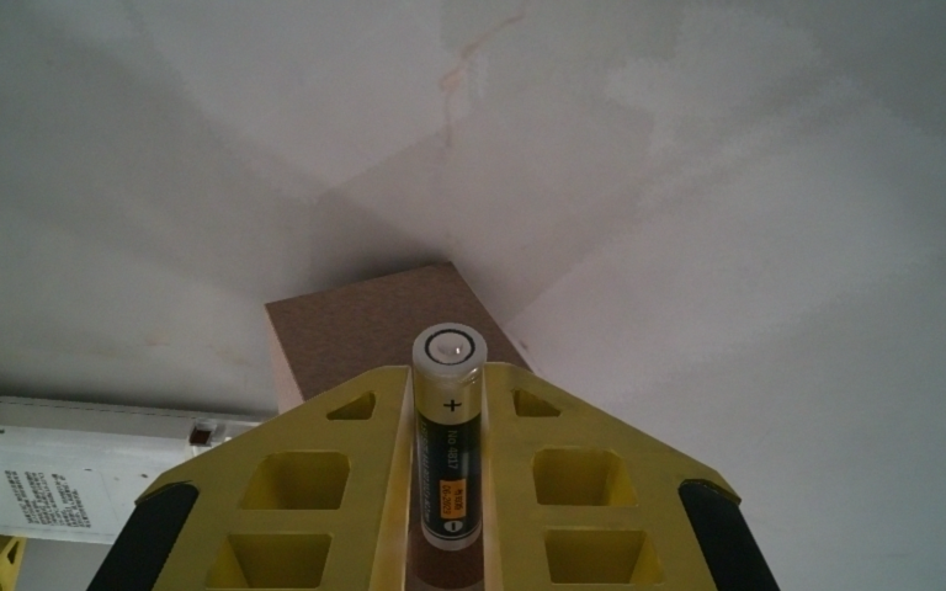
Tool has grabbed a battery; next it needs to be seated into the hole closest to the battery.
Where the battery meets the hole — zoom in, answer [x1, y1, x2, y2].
[300, 281, 610, 591]
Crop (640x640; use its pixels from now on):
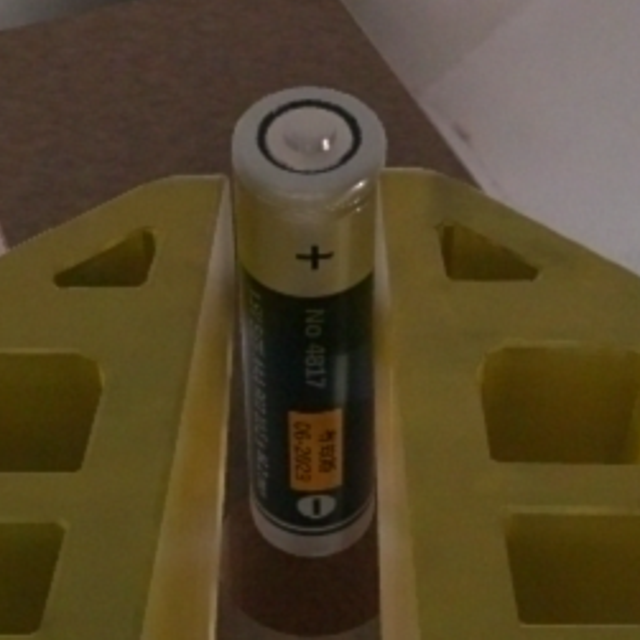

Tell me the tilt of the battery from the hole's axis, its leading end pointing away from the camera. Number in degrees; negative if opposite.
+4

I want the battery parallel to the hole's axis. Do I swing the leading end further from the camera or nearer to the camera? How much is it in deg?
4° nearer

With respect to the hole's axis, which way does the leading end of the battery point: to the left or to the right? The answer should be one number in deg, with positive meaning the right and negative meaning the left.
+2

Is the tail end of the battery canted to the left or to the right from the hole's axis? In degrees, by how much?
2° left

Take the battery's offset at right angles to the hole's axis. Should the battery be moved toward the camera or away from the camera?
toward the camera

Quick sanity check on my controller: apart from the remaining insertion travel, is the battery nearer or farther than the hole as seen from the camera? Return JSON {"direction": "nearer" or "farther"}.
{"direction": "farther"}

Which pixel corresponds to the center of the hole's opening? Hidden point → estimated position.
[311, 551]

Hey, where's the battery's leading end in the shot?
[312, 507]

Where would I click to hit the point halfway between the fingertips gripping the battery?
[311, 190]

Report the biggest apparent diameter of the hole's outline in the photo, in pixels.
192

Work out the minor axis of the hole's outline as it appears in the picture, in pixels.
162

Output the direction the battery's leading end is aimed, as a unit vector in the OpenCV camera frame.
[-0.01, 0.75, 0.66]

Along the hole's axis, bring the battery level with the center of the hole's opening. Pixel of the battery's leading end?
[312, 531]
